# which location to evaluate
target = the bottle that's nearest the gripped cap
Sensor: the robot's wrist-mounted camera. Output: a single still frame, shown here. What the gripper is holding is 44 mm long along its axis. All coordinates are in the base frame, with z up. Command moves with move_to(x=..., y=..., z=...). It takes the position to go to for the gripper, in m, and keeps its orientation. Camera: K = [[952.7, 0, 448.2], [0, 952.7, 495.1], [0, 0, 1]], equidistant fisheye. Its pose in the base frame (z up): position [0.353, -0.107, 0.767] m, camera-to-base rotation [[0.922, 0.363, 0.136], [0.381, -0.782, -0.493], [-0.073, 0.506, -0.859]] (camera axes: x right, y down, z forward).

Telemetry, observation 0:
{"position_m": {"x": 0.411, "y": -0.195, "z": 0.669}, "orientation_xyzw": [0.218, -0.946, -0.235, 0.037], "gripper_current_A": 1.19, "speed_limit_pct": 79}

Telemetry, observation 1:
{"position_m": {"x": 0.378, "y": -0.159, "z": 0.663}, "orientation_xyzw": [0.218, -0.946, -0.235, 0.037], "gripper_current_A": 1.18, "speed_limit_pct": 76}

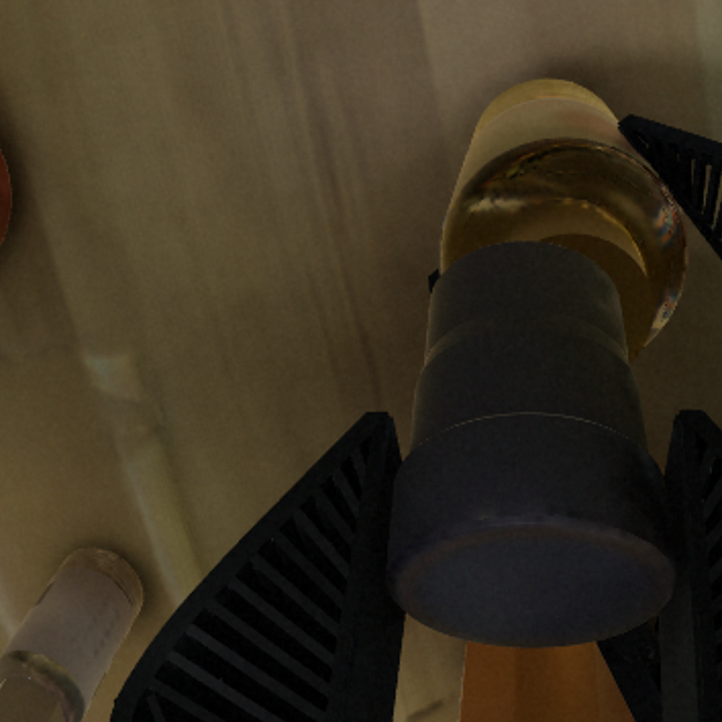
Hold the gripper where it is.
move_to(x=0.378, y=-0.159, z=0.663)

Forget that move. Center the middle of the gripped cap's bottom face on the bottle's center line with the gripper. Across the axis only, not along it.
move_to(x=0.386, y=-0.160, z=0.663)

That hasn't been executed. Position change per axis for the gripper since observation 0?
{"x": -0.033, "y": 0.036, "z": -0.006}
